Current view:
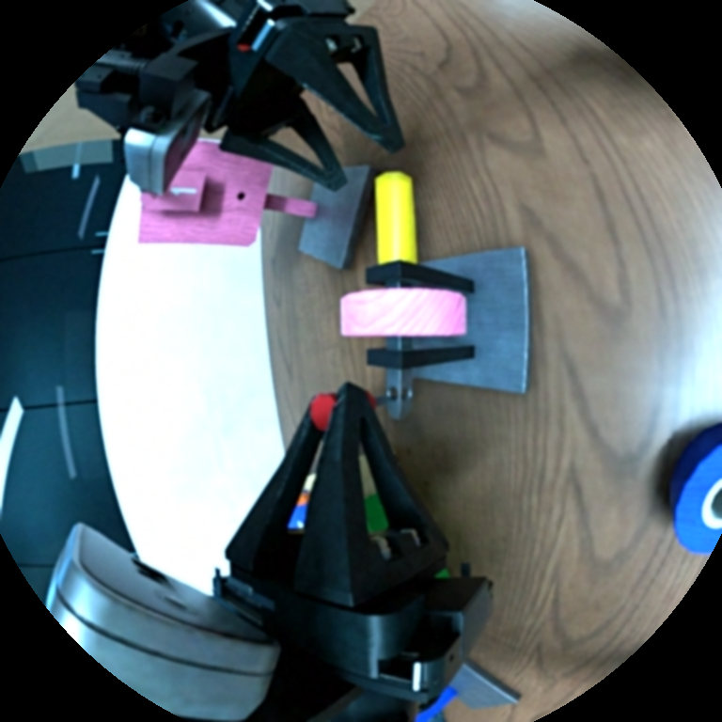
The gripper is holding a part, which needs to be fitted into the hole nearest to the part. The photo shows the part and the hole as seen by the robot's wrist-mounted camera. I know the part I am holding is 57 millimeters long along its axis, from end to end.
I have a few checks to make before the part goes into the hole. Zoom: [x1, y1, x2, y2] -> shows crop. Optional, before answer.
[330, 360, 430, 460]
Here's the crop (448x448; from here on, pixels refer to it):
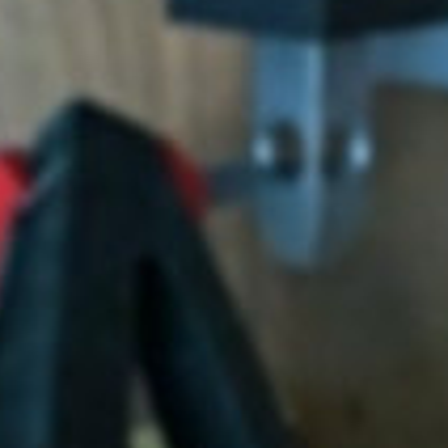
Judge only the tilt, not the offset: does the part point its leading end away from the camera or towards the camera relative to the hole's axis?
away
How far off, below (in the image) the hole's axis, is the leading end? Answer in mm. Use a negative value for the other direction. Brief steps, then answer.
Leading end at (260, 177), hole at (282, 150)
Gap along the axis ≈ 4.7 mm
Pushed straight in, it lands at (286, 171)
Its miss has a component of 21.2 px down in the image
Scale that way ≈ 7.7 px/mm
Offset = 21.2 / 7.7 = 2.8 mm
=> 2.8
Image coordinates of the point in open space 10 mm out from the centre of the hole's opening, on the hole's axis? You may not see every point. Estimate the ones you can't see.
(226, 163)
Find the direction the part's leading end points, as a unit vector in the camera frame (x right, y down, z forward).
[0.53, 0.02, 0.85]
